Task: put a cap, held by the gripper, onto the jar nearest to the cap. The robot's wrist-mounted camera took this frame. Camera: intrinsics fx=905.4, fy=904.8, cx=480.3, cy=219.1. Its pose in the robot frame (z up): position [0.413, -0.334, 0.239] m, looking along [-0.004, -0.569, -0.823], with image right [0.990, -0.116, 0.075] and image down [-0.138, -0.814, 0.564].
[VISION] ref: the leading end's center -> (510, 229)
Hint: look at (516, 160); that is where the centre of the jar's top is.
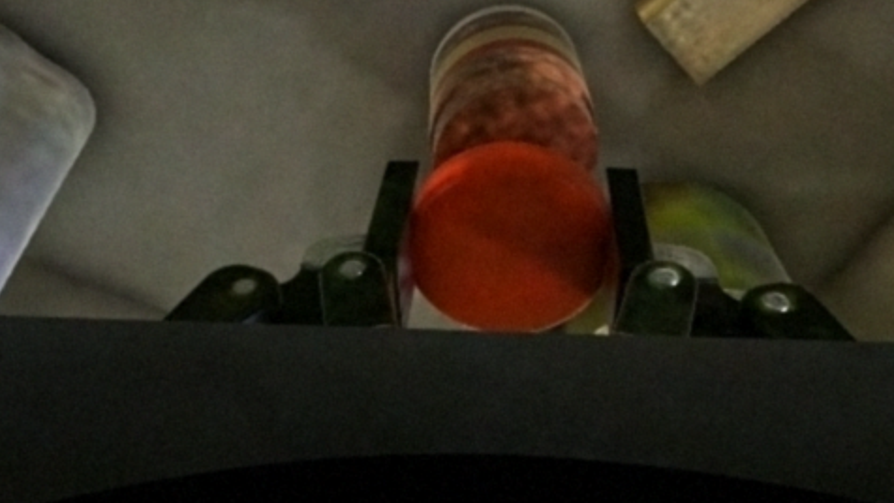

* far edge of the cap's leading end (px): (525, 308)
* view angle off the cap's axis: 34°

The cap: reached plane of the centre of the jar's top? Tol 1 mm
no
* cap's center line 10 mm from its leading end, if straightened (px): (515, 257)
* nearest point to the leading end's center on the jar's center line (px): (529, 225)
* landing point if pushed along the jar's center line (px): (498, 165)

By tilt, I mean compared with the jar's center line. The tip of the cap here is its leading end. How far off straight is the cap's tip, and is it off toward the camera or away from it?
3°, away from the camera

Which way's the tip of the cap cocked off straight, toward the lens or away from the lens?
Away

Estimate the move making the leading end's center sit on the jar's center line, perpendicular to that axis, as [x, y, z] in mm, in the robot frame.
[4.3, 0.5, 0.0]

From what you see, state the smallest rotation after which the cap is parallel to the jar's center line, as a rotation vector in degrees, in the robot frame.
[2, 8, 0]

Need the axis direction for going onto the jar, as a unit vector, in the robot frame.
[0.00, 0.00, -1.00]

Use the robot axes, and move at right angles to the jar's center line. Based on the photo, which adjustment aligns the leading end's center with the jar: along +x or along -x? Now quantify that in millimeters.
+x, 4.3 mm

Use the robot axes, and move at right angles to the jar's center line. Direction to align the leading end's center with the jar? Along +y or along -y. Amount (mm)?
+y, 0.5 mm

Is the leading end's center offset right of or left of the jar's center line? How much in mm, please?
left, 4.3 mm
